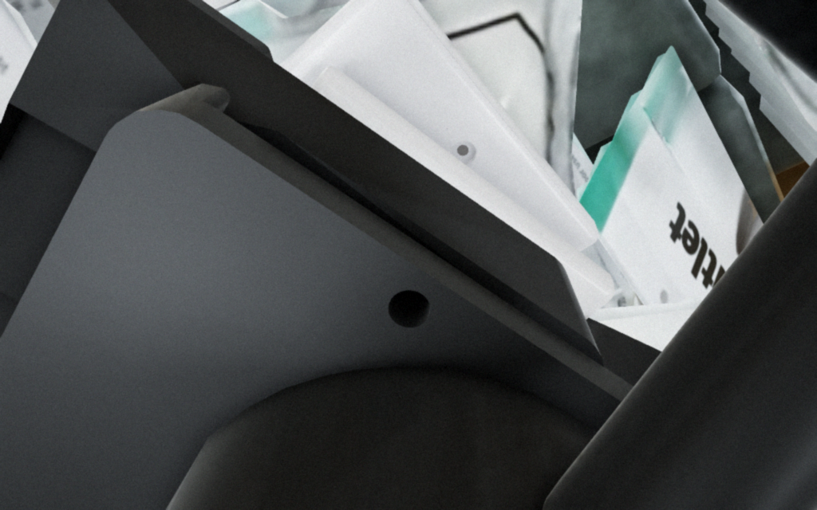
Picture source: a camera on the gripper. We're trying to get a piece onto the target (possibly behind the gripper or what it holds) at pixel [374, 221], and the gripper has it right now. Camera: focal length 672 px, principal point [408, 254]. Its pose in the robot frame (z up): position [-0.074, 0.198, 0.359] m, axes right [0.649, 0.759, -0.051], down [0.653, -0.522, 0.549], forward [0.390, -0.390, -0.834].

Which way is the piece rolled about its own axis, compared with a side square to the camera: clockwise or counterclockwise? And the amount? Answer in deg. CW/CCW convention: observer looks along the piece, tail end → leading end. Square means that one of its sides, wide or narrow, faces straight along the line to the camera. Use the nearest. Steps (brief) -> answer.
Across its leading end, its midline runs from [239, 195] to [502, 373]
Square to the camera, that would run from [222, 240] to [531, 337]
So it's rolled about 21° clockwise
=> clockwise, 21°

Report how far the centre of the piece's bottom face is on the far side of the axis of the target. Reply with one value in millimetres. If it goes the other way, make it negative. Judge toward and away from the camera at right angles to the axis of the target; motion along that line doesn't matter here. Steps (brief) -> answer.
Leading end at [377, 289], target at [374, 221]
Gap along the axis ≈ 7.0 mm
Pushed straight on, it lands at [379, 274]
Its miss has a component of 50.9 px farther from the camera
Scale that way ≈ 3.03 px/mm
Offset = 50.9 / 3.03 = 16.8 mm
=> +16.8

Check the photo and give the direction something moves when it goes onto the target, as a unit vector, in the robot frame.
[0.00, 0.00, -1.00]

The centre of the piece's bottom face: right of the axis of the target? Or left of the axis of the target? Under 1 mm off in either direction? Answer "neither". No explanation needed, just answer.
right

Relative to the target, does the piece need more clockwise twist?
Yes.

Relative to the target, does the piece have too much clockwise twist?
No.

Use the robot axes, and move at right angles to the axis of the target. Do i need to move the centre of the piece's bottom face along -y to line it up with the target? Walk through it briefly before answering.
Move right ≈ -4.0 mm, along [0.77, 0.64, 0.00]
Move farther from the camera ≈ -16.8 mm, along [0.64, -0.77, 0.00]
y: -4.0 × 0.64 + -16.8 × -0.77 = 10.4 mm
=> no

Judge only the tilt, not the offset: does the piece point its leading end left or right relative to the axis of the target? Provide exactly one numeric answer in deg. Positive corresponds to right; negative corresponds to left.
+5

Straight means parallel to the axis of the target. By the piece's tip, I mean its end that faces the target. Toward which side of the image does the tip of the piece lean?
Right

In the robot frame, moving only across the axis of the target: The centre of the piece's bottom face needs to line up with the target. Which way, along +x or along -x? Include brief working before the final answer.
Move right ≈ -4.0 mm, along [0.77, 0.64, 0.00]
Move farther from the camera ≈ -16.8 mm, along [0.64, -0.77, 0.00]
x: -4.0 × 0.77 + -16.8 × 0.64 = -13.8 mm
=> -x
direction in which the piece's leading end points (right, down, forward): [0.14, -0.53, 0.84]
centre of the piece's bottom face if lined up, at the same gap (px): [371, 235]
